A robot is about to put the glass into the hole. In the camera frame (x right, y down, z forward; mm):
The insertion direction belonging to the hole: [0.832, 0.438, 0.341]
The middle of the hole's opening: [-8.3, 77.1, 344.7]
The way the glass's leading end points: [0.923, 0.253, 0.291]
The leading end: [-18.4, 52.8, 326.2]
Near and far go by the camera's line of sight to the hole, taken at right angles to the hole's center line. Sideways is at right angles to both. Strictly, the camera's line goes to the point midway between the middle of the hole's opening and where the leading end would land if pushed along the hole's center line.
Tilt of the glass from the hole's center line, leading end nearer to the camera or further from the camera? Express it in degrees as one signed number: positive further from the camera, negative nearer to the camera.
-5
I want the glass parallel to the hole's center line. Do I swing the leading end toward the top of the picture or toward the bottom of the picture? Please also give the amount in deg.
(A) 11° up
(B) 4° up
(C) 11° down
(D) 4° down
C
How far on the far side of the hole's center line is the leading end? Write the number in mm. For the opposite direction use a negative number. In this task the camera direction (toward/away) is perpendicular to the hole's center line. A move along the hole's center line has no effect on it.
-13.6
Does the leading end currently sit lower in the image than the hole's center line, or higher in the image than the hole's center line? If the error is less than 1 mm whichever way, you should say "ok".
Higher
